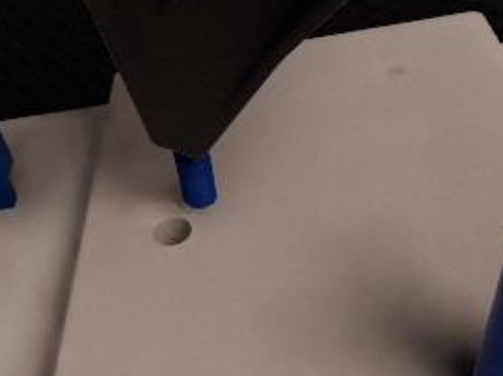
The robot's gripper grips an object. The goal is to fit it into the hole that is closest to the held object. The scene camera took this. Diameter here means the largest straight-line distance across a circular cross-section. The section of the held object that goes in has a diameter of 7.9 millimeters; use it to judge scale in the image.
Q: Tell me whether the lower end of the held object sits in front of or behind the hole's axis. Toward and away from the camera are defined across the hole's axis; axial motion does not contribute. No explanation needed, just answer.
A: Behind
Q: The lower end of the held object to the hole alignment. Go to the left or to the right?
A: Left
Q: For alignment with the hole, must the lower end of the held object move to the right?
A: No
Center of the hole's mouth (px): (171, 230)
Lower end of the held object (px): (200, 198)
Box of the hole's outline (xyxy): [153, 217, 190, 245]
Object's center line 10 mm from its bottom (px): (194, 166)
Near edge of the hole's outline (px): (174, 244)
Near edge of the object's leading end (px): (203, 209)
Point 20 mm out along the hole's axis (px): (155, 167)
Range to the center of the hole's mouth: 14.8 cm
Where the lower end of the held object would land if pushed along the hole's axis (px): (201, 202)
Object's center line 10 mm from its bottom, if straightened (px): (193, 166)
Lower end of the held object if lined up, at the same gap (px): (170, 226)
